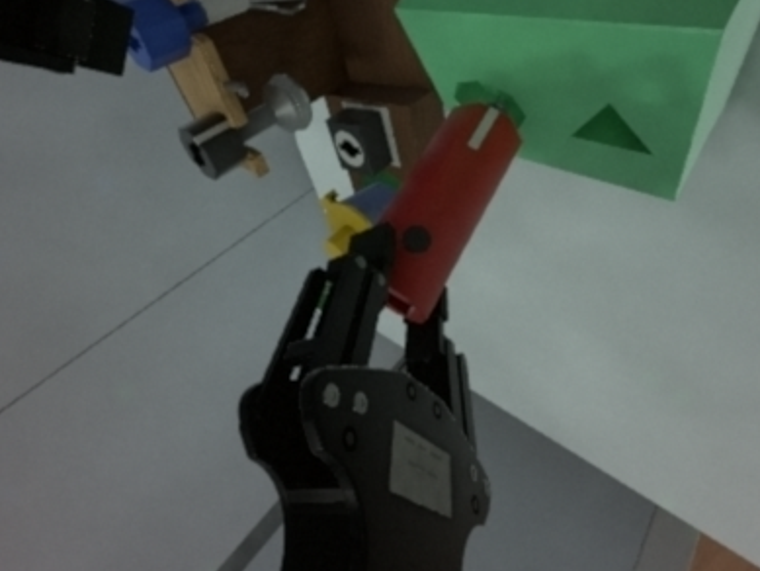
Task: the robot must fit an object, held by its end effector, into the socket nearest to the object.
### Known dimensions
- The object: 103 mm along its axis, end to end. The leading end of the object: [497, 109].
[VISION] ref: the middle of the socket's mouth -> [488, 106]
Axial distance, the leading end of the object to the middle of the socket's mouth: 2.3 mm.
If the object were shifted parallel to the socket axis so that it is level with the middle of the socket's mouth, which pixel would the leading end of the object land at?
[499, 105]

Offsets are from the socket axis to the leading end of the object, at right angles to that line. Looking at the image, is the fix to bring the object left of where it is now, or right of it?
The fix is to bring it left.

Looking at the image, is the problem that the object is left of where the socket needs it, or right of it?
It's right of it.

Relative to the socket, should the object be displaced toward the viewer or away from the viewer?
Away from the viewer

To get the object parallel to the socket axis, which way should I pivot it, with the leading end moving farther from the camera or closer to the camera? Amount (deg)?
14° closer

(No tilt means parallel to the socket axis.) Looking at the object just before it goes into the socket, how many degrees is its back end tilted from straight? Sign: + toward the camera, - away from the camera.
+14°

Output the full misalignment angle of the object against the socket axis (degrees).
14
